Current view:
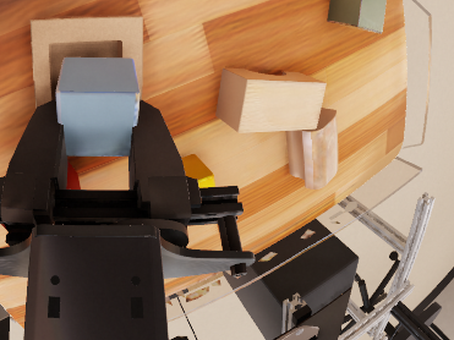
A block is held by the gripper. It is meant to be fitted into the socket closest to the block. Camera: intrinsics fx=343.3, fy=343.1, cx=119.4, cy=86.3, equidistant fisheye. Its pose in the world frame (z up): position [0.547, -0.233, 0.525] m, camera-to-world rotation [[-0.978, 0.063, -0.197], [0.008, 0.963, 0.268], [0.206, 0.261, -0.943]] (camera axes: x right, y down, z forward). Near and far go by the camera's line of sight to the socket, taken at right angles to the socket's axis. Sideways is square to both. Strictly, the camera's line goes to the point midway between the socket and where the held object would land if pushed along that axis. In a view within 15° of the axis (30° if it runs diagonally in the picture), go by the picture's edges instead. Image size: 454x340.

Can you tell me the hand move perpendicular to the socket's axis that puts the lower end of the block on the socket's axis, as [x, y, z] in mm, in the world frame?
[3.2, -0.9, 0.0]
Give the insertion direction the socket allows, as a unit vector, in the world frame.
[0.00, 0.00, -1.00]
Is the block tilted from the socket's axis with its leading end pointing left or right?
right
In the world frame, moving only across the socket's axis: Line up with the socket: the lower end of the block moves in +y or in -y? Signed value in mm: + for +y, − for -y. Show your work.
Move right ≈ -2.6 mm, along [-0.91, -0.42, 0.00]
Move away from the camera ≈ -2.2 mm, along [-0.42, 0.91, 0.00]
y: -2.6 × -0.42 + -2.2 × 0.91 = -0.9 mm
=> -0.9
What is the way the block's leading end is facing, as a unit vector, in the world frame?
[-0.15, -0.25, -0.96]
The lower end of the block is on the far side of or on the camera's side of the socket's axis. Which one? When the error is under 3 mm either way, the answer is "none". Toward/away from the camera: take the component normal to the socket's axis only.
none
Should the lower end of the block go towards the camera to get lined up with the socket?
yes
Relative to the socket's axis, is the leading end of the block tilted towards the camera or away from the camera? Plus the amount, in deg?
towards, 9°
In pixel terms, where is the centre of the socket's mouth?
x=86, y=77
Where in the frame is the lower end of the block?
x=98, y=87
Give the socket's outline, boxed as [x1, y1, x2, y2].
[48, 40, 122, 114]
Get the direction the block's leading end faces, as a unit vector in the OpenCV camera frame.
[-0.05, -0.50, 0.87]
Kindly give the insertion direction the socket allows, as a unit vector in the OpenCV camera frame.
[-0.21, -0.26, 0.94]
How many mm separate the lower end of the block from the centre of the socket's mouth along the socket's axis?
15.0 mm
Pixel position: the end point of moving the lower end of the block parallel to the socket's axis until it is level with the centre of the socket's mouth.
x=93, y=79
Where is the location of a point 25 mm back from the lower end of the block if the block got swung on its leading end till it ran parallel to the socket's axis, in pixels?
x=108, y=105
